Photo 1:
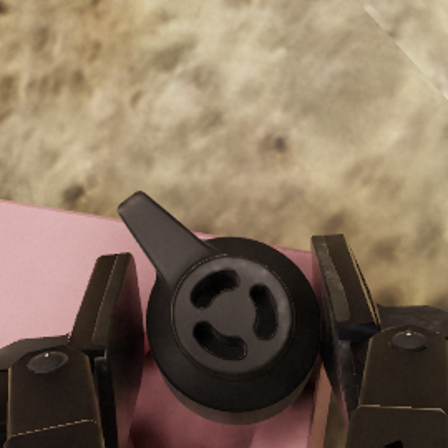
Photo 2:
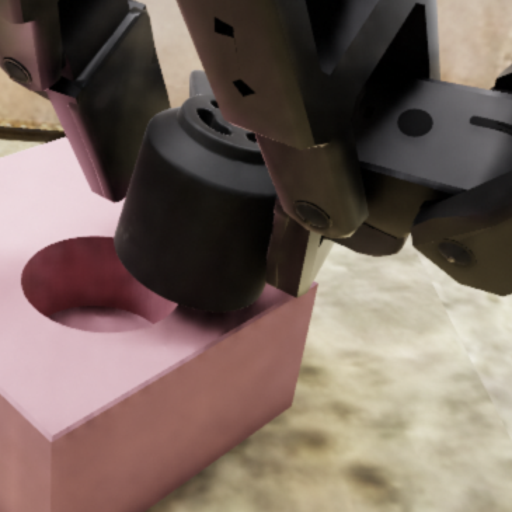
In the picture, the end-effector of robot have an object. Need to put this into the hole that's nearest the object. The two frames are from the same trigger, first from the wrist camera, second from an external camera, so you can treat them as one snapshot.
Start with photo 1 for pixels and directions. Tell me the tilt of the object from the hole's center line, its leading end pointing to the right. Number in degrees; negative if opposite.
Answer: -10
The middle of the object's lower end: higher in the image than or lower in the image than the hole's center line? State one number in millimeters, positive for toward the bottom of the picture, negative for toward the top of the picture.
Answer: -11.5
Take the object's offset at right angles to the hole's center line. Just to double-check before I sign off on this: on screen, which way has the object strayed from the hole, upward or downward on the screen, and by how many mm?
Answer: Upward, 11.5 mm
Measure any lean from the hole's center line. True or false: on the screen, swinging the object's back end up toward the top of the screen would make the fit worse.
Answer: True
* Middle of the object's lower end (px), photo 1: (234, 342)
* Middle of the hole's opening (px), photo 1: (177, 405)
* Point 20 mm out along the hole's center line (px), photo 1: (152, 404)
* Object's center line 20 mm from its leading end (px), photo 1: (235, 323)
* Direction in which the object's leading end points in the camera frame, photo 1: [0.01, 0.45, 0.89]
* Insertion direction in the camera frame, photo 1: [0.19, 0.36, 0.91]
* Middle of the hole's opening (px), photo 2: (102, 280)
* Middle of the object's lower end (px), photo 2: (189, 259)
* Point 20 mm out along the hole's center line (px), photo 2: (106, 192)
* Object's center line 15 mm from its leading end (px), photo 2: (212, 196)
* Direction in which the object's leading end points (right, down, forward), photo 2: [-0.25, 0.81, 0.53]
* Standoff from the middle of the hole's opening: 4.7 mm
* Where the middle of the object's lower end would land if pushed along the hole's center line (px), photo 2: (186, 278)
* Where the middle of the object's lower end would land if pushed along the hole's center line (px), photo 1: (238, 344)
